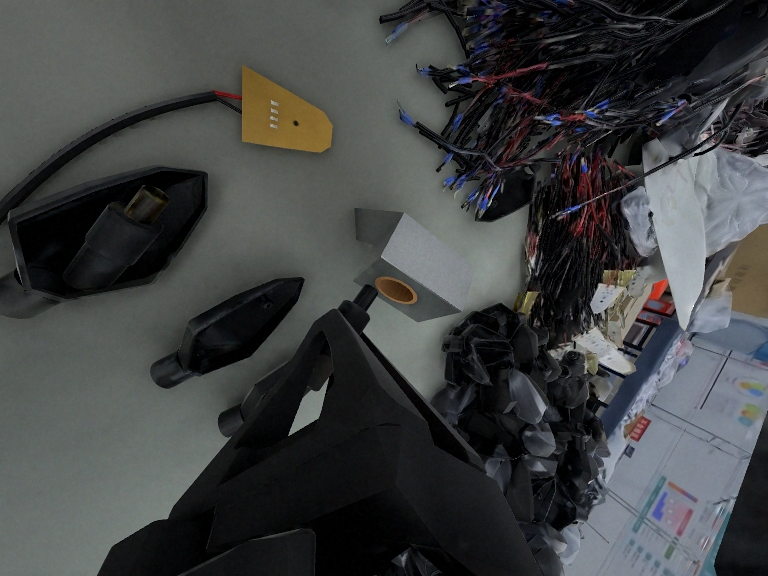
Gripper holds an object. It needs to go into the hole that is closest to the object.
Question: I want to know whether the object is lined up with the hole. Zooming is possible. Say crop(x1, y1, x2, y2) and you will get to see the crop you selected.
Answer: crop(220, 200, 450, 430)
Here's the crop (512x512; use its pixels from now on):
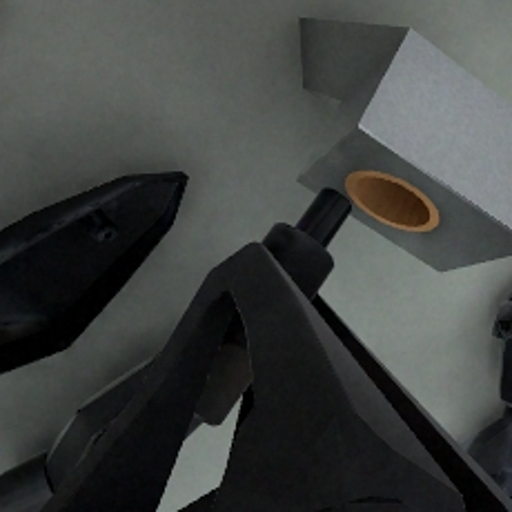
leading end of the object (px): [337, 197]
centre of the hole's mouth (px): [391, 202]
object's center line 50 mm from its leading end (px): [211, 379]
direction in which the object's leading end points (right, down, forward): [0.53, -0.78, 0.35]
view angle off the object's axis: 72°
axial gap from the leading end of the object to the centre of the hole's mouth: 0.0056 m
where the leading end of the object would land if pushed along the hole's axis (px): [347, 179]

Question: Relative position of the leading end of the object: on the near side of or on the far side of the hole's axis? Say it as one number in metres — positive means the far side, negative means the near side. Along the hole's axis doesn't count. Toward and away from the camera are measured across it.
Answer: -0.0008

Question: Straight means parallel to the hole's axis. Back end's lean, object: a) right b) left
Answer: b

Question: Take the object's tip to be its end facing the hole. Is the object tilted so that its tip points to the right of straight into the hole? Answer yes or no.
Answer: yes

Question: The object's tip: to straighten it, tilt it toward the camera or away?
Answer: Away, by 5°.

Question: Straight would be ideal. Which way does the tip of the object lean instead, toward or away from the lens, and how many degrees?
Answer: Toward the lens, 5°
